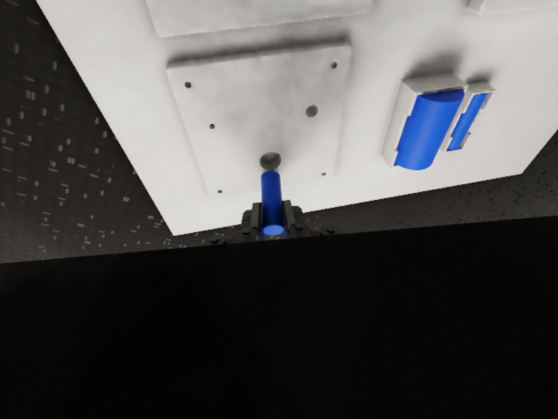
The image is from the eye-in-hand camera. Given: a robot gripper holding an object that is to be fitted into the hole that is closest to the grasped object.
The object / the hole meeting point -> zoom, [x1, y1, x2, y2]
[190, 130, 300, 240]
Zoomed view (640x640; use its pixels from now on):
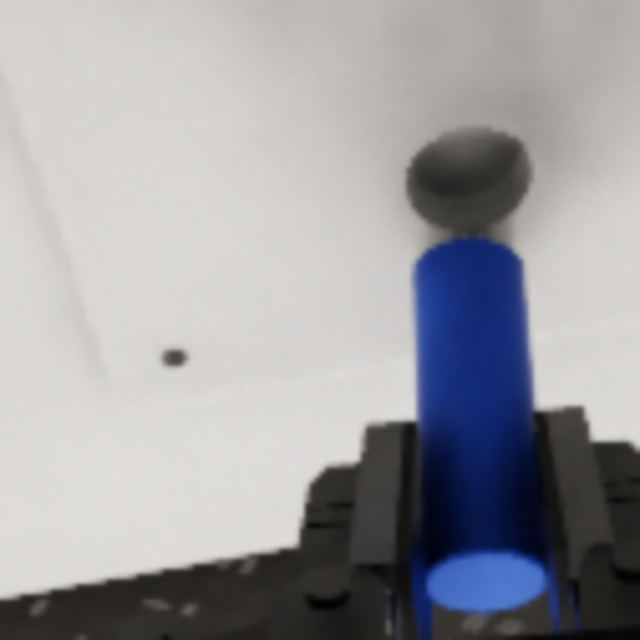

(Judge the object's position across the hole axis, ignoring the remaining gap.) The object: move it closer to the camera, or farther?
Closer

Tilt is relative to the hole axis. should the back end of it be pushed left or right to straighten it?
right

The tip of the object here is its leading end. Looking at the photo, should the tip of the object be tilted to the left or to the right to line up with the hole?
To the left.

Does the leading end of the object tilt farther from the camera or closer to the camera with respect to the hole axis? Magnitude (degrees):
closer, 8°

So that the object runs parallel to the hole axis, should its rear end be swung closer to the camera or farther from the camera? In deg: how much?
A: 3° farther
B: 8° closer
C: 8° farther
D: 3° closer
B

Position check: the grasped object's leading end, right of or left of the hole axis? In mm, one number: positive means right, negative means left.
-3.3

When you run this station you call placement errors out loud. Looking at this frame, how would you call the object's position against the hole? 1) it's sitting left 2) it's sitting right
1
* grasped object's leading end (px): (468, 272)
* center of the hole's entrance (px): (469, 180)
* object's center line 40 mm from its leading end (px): (482, 520)
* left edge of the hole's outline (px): (407, 196)
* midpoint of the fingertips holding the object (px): (482, 506)
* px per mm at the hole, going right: 7.4
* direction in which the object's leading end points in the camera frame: [-0.06, -0.84, 0.54]
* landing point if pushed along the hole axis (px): (461, 245)
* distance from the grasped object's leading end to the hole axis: 11.4 mm
